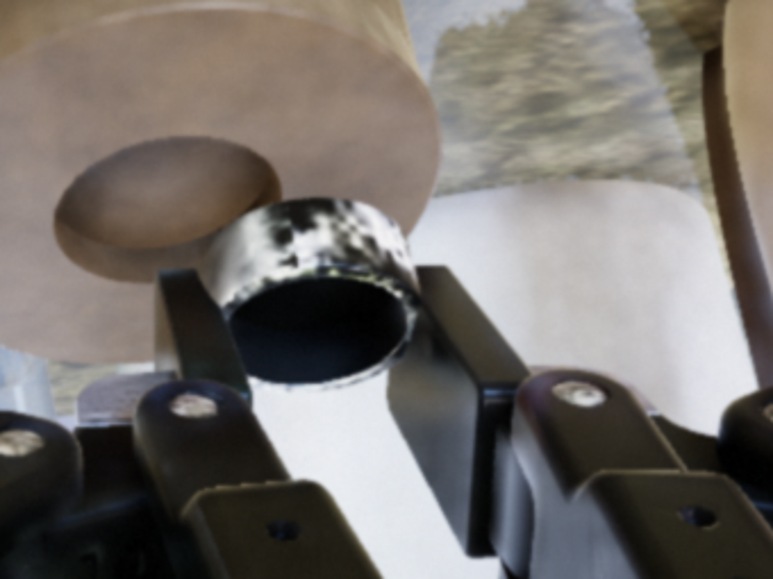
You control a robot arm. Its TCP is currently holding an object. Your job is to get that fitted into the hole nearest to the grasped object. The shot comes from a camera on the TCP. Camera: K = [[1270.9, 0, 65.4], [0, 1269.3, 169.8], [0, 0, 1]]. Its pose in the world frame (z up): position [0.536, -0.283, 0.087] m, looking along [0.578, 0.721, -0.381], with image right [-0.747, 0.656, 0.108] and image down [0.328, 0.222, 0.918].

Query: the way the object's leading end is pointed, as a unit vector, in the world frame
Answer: [0.16, 0.31, -0.94]
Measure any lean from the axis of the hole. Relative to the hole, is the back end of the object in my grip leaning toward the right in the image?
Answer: No
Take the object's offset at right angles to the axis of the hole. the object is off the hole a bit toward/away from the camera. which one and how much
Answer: toward, 2.5 mm
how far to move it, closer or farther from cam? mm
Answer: farther, 2.5 mm
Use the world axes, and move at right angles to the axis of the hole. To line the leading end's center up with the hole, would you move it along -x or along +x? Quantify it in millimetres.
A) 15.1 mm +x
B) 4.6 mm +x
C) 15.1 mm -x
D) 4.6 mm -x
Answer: A
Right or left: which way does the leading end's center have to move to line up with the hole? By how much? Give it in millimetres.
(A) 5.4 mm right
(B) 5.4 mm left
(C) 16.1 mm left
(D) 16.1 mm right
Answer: C
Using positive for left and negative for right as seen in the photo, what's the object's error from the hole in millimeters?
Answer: -16.1 mm
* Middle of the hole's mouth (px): (167, 214)
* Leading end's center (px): (301, 265)
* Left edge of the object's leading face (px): (197, 282)
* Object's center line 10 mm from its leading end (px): (312, 326)
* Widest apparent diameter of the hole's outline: 231 px
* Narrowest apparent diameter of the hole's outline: 142 px
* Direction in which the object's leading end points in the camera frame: [-0.02, -0.74, 0.67]
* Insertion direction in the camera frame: [-0.11, -0.75, 0.65]
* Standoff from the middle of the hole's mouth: 15.7 mm
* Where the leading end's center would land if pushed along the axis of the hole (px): (275, 176)
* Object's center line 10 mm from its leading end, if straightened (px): (319, 327)
